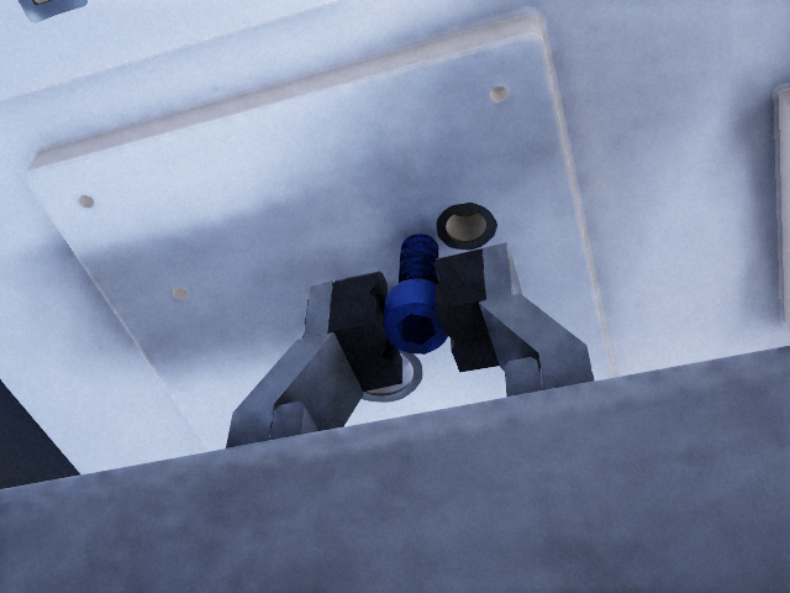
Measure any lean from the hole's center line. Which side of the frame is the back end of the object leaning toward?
Left

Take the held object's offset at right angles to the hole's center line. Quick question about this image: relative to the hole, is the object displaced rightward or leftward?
It's displaced leftward.

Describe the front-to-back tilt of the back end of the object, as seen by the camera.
Leaning toward the camera

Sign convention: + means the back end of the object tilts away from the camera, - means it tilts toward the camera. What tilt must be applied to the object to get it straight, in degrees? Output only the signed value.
+4

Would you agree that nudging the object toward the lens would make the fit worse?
No
